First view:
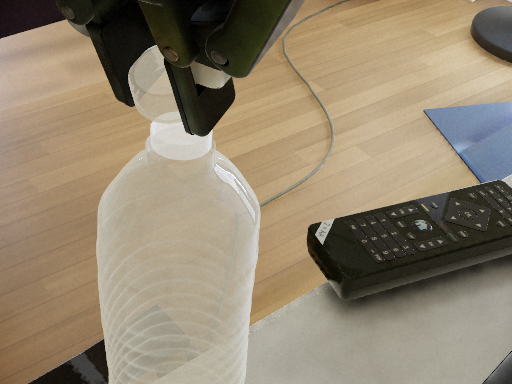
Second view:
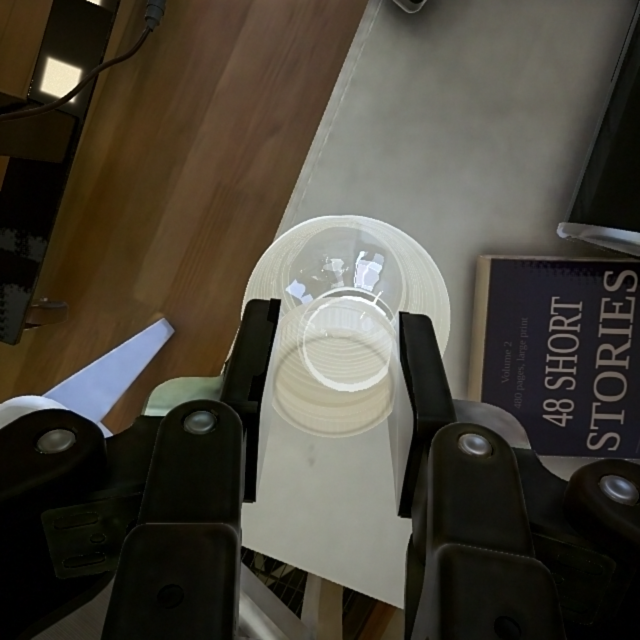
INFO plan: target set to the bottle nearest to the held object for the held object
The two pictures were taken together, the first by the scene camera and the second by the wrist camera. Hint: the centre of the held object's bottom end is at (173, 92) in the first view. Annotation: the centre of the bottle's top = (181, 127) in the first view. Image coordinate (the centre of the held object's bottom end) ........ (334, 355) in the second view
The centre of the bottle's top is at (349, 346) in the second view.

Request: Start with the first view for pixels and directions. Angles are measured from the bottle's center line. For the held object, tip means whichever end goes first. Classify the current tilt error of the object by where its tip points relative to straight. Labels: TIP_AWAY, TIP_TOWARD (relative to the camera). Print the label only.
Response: TIP_AWAY

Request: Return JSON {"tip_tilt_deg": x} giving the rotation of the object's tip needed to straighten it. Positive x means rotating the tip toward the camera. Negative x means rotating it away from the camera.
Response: {"tip_tilt_deg": 18.1}

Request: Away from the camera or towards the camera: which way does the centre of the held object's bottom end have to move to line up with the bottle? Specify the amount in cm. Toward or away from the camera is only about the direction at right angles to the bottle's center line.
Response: Towards, 0.2 cm

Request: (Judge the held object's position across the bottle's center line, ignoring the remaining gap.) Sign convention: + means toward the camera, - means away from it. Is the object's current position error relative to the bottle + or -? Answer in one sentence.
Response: The error is -.

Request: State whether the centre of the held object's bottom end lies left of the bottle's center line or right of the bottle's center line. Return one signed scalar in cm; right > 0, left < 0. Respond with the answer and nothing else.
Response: -0.3

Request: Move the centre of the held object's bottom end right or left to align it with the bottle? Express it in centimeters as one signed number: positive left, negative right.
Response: -0.3

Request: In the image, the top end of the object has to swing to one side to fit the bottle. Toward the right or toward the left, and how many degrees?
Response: Toward the right, 12.0°
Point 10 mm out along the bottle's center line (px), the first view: (181, 103)
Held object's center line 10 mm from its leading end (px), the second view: (333, 383)
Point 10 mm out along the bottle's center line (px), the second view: (350, 354)
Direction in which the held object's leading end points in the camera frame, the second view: [0.03, -0.50, 0.87]
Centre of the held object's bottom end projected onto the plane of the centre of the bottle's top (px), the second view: (334, 343)
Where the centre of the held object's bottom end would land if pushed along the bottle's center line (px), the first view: (173, 123)

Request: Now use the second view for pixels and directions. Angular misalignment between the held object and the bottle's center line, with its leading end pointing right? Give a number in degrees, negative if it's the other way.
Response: 0.9

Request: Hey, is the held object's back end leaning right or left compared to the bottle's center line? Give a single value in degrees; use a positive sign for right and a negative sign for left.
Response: -0.9

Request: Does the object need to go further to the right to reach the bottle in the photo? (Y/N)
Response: Y
